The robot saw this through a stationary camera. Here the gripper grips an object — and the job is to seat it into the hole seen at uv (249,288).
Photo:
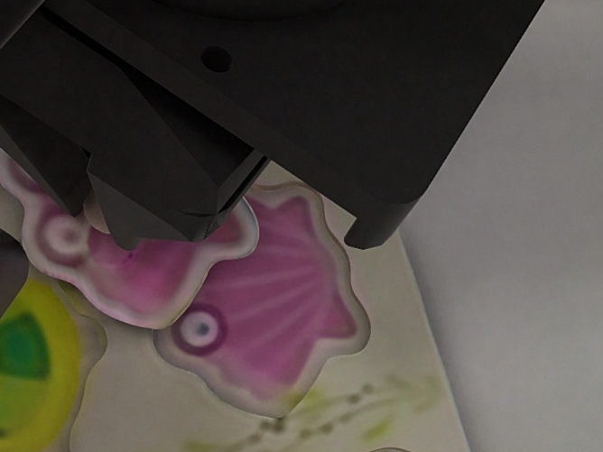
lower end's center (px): (127, 188)
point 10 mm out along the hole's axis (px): (250, 277)
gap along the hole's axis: 20 mm
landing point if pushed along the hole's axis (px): (135, 217)

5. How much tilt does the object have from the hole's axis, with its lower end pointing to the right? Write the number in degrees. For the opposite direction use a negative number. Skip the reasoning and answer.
10.7

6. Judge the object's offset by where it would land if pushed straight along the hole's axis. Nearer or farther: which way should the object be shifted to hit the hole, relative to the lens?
Nearer

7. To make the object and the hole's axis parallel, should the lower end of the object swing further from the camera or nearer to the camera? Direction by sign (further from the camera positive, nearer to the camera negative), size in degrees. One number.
-18.6

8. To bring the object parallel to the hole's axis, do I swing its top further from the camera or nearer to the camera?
further
